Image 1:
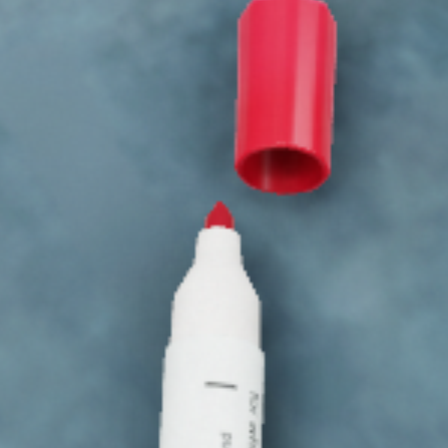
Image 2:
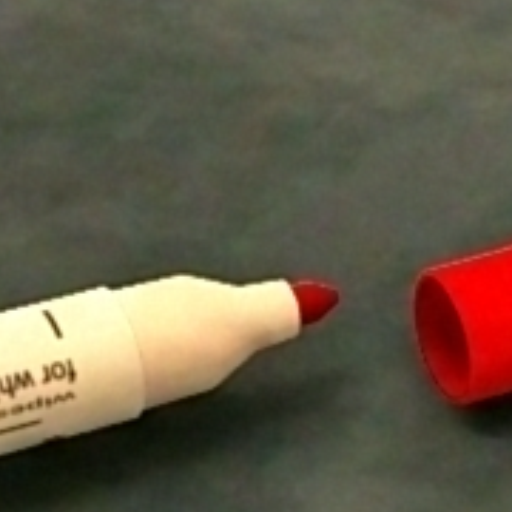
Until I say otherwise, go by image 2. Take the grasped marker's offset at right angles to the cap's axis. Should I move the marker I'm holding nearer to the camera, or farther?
I should move it nearer.

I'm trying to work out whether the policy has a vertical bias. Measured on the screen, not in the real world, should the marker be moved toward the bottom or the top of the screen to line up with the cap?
Bottom

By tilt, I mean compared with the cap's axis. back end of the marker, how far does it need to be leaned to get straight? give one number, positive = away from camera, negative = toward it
+2°

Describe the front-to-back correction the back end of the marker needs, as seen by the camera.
Leaning away from the camera

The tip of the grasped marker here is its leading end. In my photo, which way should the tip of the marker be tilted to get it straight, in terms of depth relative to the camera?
Toward the camera
